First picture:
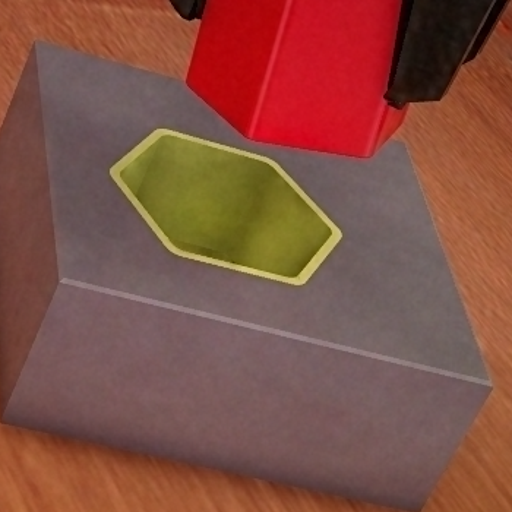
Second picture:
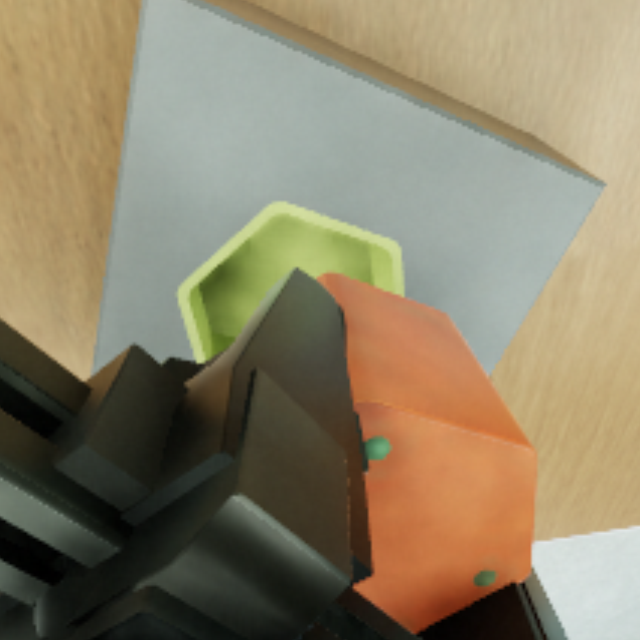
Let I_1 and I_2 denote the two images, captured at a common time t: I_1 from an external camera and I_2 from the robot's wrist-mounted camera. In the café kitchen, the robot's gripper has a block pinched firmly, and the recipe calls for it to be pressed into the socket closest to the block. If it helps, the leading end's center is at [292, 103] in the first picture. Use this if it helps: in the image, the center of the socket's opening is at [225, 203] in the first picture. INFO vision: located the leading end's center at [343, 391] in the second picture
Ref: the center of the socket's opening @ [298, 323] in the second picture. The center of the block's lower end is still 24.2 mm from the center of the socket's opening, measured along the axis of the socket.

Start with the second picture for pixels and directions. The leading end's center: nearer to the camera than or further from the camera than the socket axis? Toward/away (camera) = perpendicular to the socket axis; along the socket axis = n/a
further
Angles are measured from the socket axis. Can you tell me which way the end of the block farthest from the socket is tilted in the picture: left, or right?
Left
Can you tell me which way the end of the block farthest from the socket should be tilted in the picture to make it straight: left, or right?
Right
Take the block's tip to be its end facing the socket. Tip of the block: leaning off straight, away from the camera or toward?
Away
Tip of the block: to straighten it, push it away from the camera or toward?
Toward
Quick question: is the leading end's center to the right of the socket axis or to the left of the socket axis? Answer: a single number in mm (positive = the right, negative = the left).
4.5
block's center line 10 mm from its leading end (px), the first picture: [306, 55]
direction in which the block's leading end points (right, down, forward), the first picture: [-0.24, 0.84, 0.49]
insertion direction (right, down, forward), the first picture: [-0.37, 0.77, 0.52]
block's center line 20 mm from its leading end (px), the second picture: [358, 459]
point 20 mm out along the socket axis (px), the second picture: [313, 380]
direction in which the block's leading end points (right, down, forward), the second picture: [-0.16, -0.57, 0.80]
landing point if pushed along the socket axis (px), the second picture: [321, 321]
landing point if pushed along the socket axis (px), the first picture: [244, 204]
